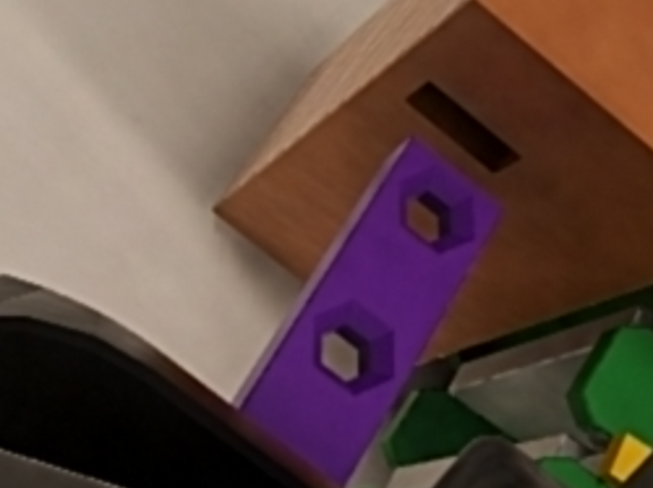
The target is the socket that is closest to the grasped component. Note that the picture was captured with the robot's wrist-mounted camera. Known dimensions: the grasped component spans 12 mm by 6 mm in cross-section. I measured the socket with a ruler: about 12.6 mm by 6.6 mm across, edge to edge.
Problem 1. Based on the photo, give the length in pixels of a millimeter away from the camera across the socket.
4.7

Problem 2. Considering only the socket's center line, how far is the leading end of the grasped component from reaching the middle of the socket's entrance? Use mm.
7.2 mm

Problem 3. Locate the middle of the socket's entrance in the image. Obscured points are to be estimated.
[462, 128]

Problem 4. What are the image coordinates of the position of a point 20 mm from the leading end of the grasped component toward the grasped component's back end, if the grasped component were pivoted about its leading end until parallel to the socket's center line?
[342, 337]

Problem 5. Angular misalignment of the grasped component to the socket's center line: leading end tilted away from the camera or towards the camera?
Away

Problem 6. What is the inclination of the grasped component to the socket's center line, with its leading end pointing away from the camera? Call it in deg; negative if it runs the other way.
10

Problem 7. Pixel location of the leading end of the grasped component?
[445, 182]

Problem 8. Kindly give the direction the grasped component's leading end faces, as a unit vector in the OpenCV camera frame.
[0.47, -0.75, 0.47]

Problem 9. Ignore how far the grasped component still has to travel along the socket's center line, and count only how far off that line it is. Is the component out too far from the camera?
No

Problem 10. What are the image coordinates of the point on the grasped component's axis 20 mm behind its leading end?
[356, 328]

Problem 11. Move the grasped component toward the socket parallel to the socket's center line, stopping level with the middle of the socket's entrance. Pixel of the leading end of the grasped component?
[480, 129]

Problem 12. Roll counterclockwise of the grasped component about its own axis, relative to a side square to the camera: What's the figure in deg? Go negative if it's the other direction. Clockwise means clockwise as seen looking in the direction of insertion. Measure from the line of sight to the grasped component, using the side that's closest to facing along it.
-12
